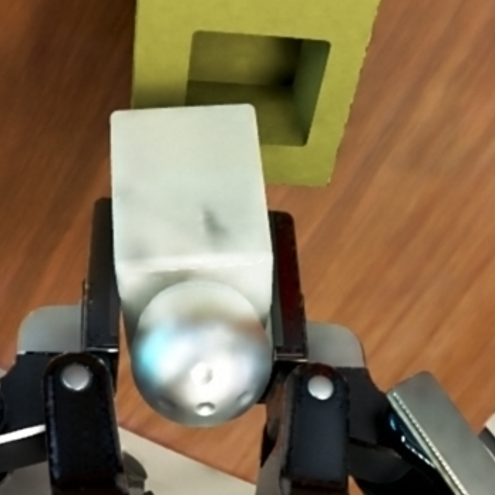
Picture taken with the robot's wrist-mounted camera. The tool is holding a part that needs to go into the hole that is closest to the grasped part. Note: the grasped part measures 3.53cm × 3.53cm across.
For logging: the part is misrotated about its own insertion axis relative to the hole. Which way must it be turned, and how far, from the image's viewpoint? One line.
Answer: clockwise 7 degrees
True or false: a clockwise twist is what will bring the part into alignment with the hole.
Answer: True
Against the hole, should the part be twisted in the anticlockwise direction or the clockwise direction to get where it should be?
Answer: clockwise
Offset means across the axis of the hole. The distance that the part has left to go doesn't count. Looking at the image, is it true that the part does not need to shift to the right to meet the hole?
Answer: No
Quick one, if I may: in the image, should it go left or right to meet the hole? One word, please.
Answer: right
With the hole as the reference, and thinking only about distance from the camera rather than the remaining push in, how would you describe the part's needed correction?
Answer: Closer to the camera
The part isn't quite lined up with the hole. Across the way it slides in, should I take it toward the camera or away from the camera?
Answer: toward
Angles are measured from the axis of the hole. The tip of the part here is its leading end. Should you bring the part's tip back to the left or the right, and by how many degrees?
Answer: The right, 2°
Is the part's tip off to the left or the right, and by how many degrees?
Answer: The left, 2°
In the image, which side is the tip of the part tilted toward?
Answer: Left
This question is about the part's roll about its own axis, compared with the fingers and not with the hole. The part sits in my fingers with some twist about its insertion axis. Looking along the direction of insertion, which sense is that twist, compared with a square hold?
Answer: Counterclockwise
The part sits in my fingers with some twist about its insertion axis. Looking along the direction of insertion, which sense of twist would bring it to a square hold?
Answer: Clockwise
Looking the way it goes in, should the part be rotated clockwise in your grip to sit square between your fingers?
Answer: Yes
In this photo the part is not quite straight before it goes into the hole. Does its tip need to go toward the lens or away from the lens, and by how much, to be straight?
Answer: Toward the lens, 11°
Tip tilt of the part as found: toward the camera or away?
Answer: As found, the tip is tilted 11° away from the camera.
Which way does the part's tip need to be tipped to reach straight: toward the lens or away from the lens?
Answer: Toward the lens, by 11°.
